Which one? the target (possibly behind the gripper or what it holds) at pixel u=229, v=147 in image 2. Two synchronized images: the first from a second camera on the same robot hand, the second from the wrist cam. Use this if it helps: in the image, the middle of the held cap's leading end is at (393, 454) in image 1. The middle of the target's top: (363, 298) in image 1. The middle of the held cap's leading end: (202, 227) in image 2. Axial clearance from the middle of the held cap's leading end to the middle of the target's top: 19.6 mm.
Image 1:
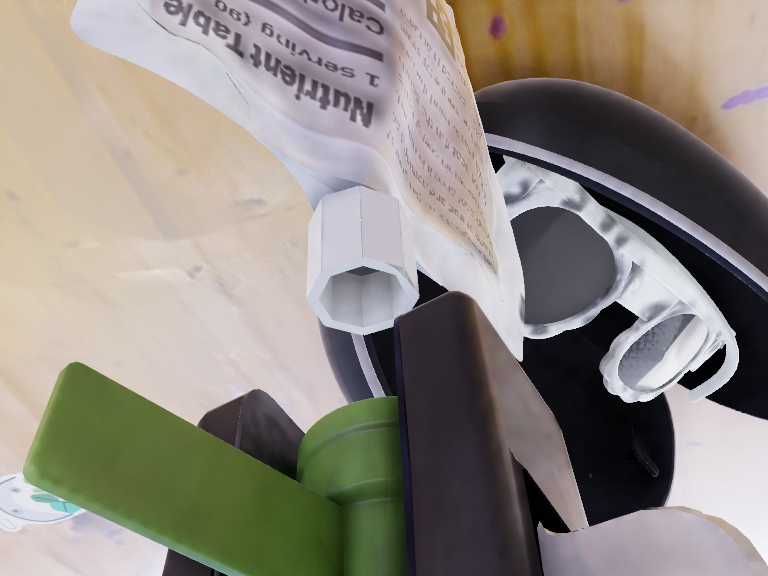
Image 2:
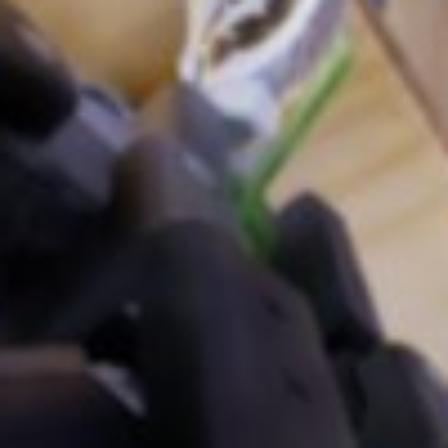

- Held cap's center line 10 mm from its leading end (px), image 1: (394, 548)
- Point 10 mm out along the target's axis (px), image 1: (366, 367)
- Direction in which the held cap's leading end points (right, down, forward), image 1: [0.00, -0.67, 0.74]
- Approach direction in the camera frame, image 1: [-0.05, -0.71, 0.70]
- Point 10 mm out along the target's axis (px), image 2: (219, 177)
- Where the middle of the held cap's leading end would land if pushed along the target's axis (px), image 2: (224, 163)
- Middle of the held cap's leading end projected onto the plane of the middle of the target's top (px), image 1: (382, 305)
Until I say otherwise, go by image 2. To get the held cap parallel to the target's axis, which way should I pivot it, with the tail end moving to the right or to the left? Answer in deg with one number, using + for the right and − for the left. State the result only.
-1
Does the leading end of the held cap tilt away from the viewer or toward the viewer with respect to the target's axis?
Away
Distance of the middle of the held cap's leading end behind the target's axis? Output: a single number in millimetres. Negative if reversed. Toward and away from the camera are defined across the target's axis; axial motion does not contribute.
2.6
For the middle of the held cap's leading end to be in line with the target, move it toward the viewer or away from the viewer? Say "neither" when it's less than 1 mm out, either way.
Toward
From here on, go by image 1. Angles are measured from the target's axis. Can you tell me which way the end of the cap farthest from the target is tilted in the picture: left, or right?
Left
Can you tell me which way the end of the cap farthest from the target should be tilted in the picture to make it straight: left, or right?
Right
